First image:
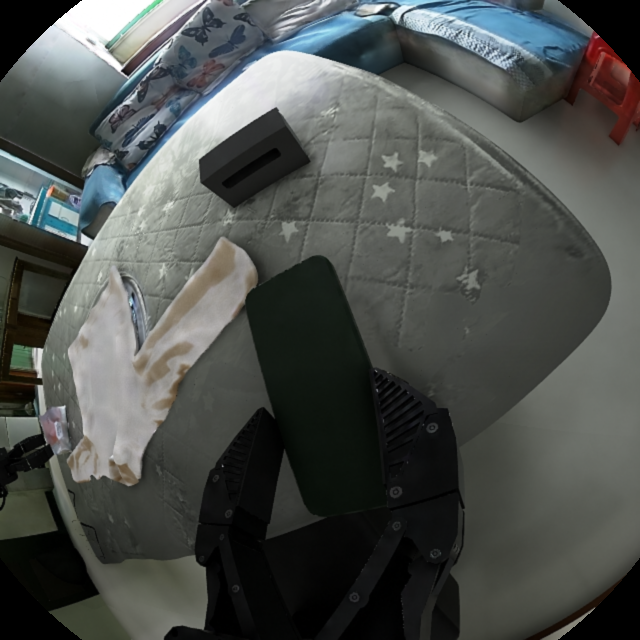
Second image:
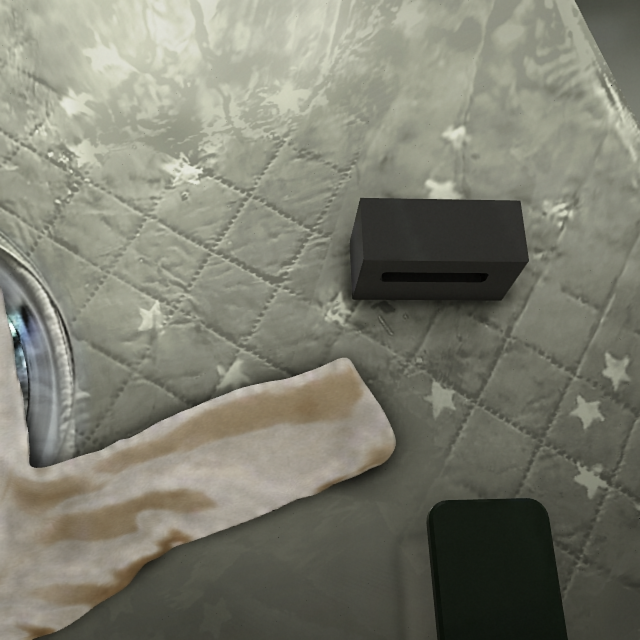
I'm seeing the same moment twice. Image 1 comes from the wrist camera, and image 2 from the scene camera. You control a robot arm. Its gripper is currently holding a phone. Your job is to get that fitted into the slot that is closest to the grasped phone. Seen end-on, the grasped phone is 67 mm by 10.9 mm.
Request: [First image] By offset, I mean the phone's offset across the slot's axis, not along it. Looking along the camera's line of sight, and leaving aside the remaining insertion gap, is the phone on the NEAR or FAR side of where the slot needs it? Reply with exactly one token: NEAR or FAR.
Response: NEAR

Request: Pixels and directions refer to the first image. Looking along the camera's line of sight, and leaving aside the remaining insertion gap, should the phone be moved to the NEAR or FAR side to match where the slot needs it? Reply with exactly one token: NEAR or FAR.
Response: FAR

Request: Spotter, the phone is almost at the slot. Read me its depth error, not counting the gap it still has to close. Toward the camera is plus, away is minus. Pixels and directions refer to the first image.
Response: +26.1 mm

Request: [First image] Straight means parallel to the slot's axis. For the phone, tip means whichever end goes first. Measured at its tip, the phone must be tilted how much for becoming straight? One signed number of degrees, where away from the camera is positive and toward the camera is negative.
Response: -2°

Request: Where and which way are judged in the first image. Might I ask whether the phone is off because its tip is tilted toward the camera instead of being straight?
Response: No
